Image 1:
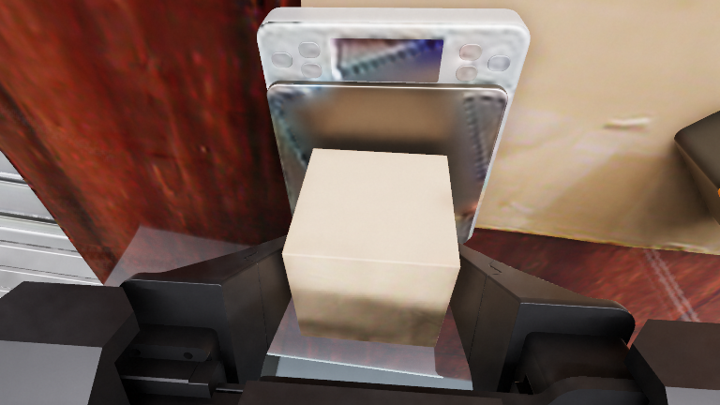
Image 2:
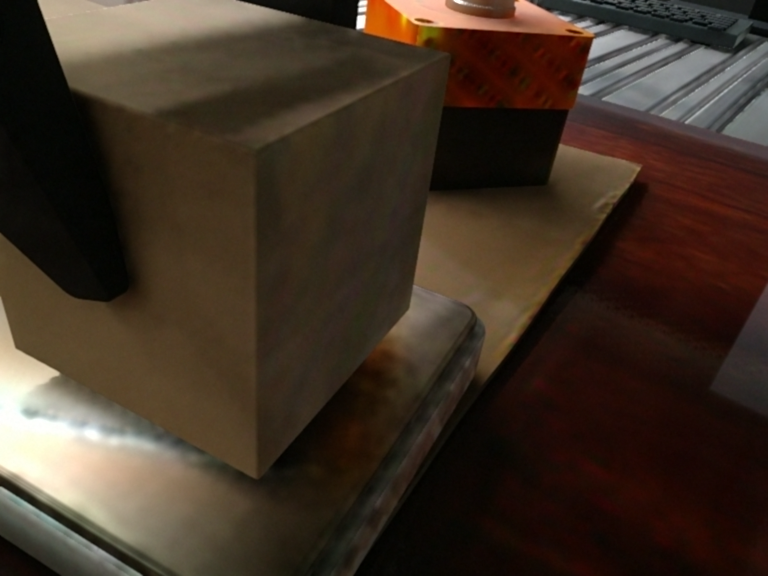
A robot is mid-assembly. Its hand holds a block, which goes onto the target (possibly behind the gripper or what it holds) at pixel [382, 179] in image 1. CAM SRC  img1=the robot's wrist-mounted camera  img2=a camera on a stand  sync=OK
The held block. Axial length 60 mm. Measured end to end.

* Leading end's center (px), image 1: (377, 199)
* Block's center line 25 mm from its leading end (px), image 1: (374, 238)
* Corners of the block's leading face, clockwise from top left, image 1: (313, 147), (447, 155), (429, 242), (322, 234)
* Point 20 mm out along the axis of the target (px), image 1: (380, 208)
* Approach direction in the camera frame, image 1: [0.07, -0.70, 0.71]
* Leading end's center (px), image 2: (229, 327)
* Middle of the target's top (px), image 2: (210, 336)
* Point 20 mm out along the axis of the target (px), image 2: (208, 263)
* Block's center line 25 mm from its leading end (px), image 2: (226, 228)
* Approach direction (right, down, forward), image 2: [-0.12, 0.82, 0.56]
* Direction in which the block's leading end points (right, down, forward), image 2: [-0.11, 0.81, 0.57]
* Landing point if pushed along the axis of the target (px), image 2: (230, 352)
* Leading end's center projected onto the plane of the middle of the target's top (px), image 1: (377, 189)
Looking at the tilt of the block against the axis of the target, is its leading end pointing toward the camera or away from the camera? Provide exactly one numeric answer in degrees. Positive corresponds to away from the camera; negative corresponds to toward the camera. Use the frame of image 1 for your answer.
0
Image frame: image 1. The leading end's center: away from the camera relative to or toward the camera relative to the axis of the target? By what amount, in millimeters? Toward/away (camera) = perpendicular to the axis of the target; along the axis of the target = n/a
7.1 mm away
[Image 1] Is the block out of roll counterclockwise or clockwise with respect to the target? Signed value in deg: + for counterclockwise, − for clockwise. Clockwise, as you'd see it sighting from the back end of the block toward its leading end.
-1
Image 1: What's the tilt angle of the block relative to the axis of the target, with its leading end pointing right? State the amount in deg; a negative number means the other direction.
1
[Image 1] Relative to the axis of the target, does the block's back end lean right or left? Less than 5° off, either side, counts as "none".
none
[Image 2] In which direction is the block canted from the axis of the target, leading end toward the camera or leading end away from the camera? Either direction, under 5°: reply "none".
none
